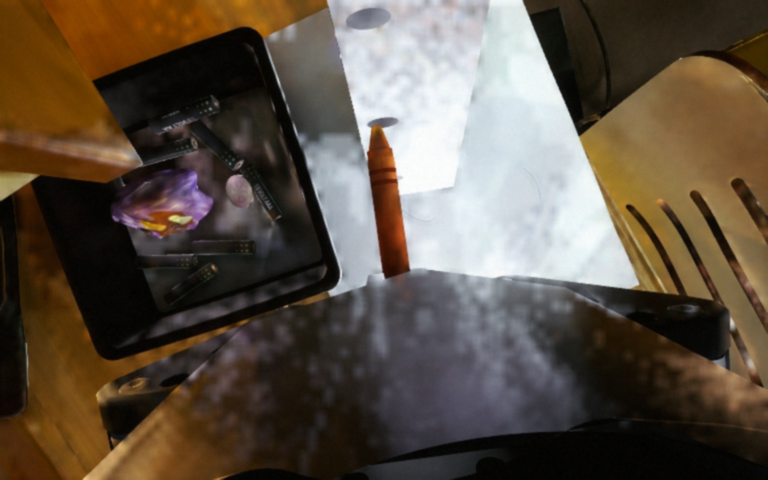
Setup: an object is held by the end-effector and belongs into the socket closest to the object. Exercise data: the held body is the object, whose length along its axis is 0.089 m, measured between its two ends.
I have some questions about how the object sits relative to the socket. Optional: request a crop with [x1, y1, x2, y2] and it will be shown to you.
[310, 100, 450, 240]
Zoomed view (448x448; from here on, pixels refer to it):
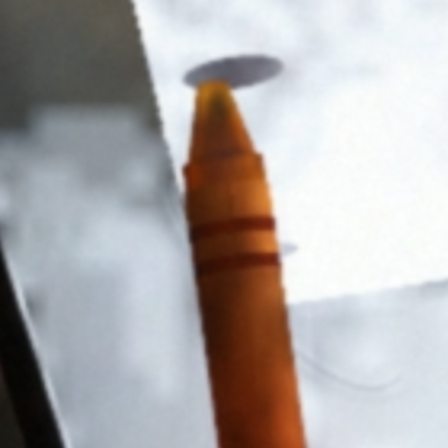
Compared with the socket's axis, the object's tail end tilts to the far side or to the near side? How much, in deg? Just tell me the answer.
14 deg to the far side
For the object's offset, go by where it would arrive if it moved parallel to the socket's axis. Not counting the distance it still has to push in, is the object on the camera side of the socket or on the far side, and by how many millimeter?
On the camera side, 3.8 mm.
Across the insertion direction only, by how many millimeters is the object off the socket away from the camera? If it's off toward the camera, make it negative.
-3.8 mm
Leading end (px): (211, 83)
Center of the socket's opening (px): (233, 73)
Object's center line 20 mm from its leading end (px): (231, 227)
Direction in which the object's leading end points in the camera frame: [-0.14, -0.99, 0.07]
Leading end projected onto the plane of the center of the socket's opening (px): (208, 61)
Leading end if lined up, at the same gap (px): (236, 94)
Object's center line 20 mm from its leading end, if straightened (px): (231, 215)
